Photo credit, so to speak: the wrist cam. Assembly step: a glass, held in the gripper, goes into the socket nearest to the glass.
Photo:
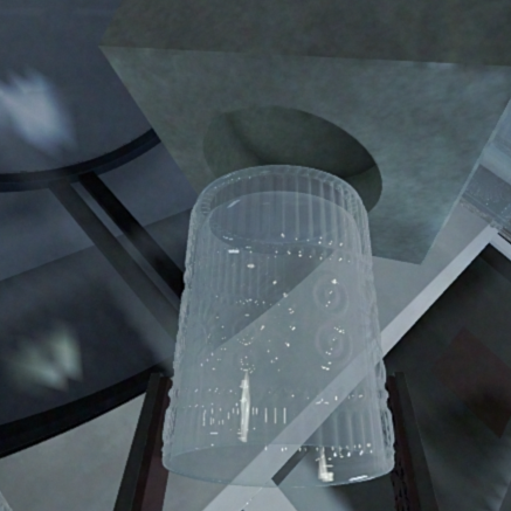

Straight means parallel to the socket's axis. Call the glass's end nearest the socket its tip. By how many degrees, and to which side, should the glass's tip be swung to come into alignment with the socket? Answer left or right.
16 degrees, right

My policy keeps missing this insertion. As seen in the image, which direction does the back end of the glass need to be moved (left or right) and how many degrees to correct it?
Left, 16 degrees

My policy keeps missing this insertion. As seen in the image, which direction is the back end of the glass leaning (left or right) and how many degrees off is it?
Right, 16 degrees

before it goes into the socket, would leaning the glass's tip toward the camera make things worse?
no

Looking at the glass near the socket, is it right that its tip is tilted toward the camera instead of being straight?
No

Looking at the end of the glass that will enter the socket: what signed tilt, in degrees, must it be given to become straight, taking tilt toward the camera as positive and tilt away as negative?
3°

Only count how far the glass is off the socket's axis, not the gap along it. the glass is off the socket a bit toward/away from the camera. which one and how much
away, 7.6 mm
